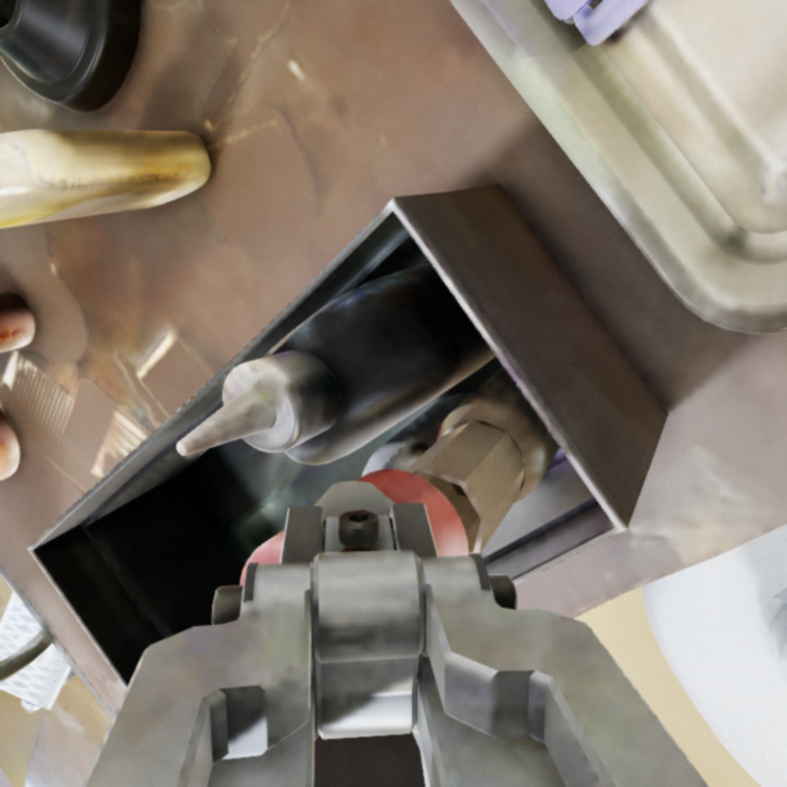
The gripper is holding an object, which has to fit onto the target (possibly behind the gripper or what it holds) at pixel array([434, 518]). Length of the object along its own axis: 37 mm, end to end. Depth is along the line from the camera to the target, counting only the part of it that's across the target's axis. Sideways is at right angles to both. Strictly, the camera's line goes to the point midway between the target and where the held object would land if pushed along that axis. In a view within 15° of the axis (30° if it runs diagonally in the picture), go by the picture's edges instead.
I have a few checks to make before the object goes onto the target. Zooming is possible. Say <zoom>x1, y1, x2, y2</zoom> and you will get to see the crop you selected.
<zoom>280, 400, 560, 680</zoom>
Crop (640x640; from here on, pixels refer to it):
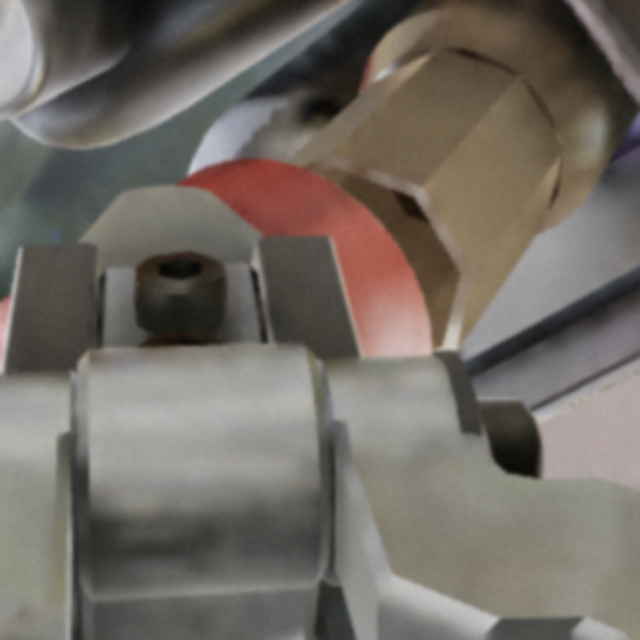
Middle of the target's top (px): (353, 271)
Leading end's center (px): (283, 311)
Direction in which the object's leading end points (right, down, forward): [0.50, -0.23, 0.84]
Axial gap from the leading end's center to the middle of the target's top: 16.6 mm
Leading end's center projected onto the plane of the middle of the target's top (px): (350, 237)
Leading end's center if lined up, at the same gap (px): (287, 348)
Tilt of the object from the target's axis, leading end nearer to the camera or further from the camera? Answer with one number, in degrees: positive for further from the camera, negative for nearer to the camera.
0
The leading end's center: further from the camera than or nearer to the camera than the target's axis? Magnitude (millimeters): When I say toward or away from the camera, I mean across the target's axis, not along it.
3.0 mm nearer
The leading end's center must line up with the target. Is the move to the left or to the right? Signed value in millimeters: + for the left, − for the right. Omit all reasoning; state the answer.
-2.6
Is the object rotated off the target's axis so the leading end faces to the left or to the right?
Right
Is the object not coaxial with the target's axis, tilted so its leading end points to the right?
Yes
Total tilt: 5°
